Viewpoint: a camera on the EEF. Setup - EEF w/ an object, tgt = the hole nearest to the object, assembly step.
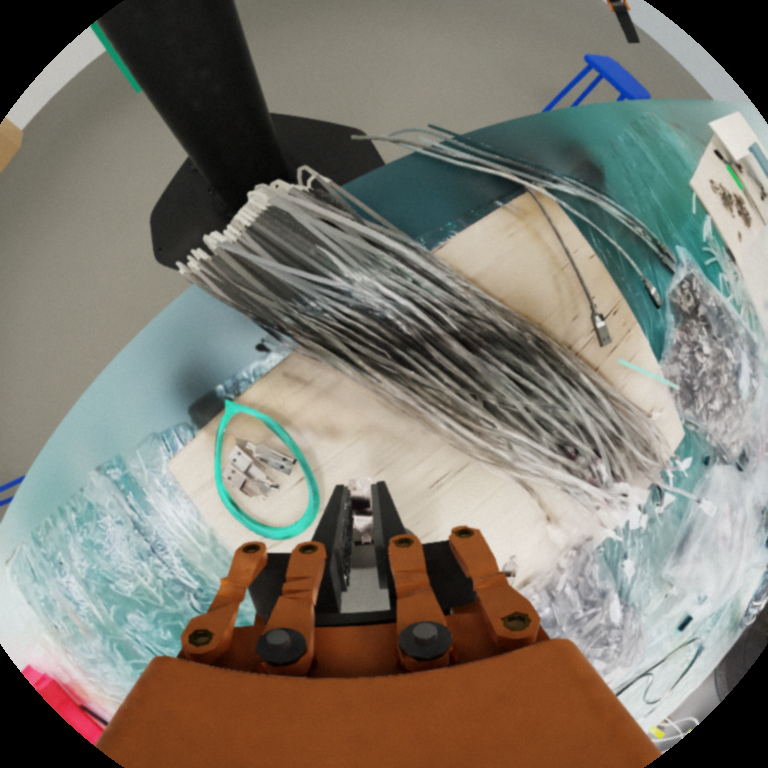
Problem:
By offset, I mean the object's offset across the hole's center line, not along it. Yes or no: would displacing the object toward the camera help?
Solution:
No
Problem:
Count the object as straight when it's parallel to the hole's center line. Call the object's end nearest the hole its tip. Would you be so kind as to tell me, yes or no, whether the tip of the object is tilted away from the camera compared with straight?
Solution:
No
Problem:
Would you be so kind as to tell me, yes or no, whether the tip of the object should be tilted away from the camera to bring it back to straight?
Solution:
Yes
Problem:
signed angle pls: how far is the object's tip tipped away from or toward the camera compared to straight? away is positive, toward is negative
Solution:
-14°
